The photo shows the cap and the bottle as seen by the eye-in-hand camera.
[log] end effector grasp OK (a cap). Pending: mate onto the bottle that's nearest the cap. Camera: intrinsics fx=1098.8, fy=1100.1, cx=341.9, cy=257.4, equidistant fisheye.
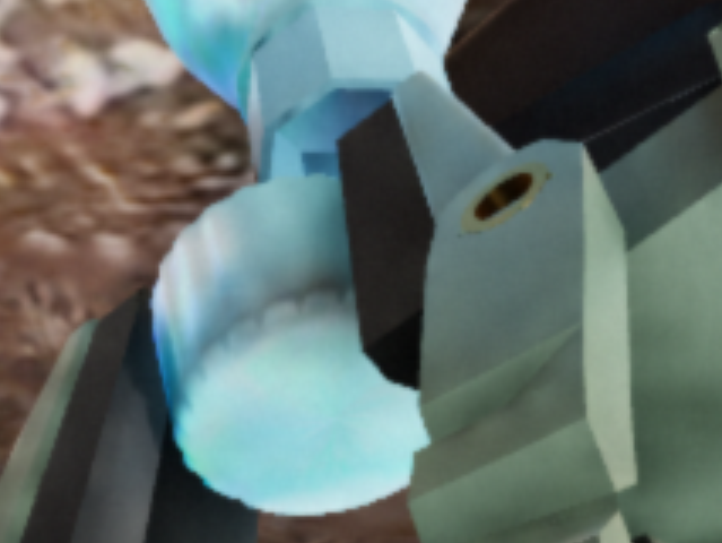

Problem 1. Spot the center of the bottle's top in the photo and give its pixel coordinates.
[360, 163]
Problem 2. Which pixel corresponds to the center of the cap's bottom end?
[294, 293]
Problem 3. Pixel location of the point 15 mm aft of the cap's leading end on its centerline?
[323, 386]
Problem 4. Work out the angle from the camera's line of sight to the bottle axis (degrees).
40°
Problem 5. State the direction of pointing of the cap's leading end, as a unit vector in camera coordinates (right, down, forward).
[-0.23, -0.59, 0.77]
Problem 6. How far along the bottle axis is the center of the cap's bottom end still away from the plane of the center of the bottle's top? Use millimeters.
18 mm
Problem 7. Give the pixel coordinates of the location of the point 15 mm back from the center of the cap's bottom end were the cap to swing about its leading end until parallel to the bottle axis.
[310, 399]
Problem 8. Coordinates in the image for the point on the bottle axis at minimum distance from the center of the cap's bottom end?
[386, 269]
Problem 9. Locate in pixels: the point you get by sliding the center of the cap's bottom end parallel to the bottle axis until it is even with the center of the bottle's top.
[278, 185]
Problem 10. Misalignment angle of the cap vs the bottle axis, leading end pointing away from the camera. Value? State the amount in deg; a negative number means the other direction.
6
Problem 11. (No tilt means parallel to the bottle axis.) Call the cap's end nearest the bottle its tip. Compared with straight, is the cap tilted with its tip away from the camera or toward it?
It's tilted with its tip away from the camera.
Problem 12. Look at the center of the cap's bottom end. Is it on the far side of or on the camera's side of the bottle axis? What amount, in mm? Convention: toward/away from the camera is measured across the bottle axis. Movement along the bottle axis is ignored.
Far side, 1 mm
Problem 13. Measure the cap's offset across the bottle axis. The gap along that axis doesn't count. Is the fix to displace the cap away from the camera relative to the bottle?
No
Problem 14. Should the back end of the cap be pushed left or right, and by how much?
Left, 6°
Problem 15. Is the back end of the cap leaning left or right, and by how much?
Right, 6°
